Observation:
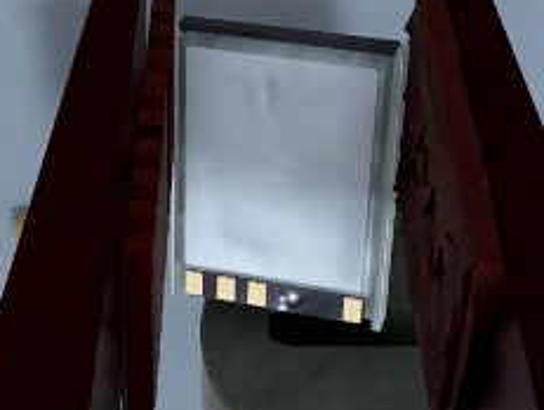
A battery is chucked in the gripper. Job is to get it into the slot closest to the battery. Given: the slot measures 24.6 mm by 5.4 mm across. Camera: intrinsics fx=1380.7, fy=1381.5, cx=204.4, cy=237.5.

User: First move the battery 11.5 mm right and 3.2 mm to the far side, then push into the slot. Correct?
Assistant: Not yet. Swing the battery's tail end 22° to the near side, pivoting on its leading end. Twist it 17° counterclockwise, as seen from its tail end. Then make that move, and push it straight in.
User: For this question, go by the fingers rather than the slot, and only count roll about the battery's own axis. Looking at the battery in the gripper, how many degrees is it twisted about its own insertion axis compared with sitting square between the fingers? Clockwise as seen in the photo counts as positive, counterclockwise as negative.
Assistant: 16°
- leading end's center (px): (274, 308)
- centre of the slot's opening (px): (379, 327)
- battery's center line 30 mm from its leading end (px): (286, 42)
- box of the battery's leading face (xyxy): [166, 283, 385, 334]
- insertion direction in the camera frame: [0.01, 0.63, 0.77]
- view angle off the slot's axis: 36°
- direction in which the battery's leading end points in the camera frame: [-0.01, 0.88, 0.48]
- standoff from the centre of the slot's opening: 5.9 mm
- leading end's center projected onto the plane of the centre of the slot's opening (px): (273, 339)
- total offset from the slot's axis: 11.9 mm
